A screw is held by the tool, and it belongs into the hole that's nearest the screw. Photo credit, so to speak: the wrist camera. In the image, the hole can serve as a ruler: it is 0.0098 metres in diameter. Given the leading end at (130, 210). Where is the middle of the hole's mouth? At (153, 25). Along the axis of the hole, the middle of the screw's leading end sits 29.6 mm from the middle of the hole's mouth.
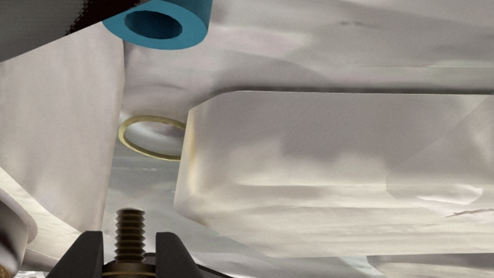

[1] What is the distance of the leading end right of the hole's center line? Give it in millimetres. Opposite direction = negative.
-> 1.9
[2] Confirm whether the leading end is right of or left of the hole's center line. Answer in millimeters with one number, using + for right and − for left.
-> 1.9
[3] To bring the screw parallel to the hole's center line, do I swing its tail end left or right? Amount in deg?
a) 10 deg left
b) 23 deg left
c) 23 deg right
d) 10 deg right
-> a
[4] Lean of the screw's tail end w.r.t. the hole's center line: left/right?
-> right
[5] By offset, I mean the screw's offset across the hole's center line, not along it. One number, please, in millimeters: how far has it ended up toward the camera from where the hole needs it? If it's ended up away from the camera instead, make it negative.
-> -6.0 mm
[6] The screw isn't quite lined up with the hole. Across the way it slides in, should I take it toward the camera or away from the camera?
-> toward
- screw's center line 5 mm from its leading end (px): (129, 242)
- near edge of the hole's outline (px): (155, 11)
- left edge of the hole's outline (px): (123, 19)
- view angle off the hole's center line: 63 deg
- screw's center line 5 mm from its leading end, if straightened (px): (124, 241)
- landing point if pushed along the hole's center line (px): (161, 42)
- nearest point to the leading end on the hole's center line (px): (119, 198)
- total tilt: 10 deg
